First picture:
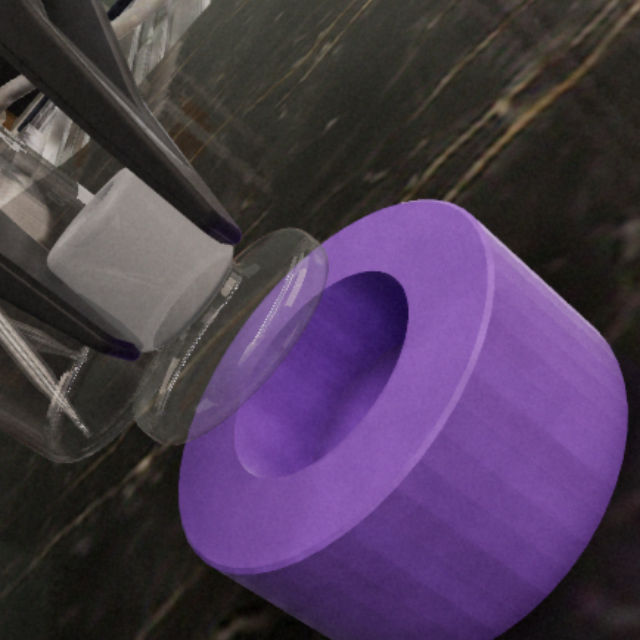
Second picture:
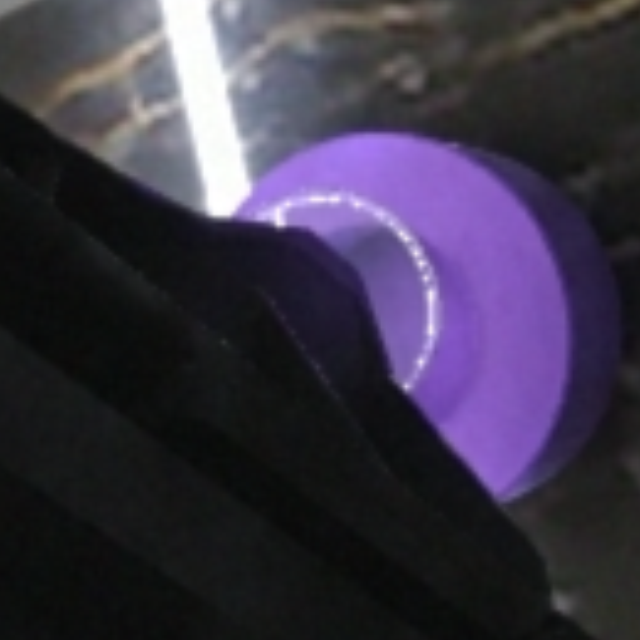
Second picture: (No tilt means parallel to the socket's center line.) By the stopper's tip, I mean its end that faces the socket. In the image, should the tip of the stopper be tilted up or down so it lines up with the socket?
down
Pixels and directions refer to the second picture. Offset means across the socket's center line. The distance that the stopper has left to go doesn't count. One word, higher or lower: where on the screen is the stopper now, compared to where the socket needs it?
higher
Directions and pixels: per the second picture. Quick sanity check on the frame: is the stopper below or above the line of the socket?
Above
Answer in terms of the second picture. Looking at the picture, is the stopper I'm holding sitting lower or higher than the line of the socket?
higher
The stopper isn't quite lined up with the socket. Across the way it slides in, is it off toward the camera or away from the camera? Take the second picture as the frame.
toward
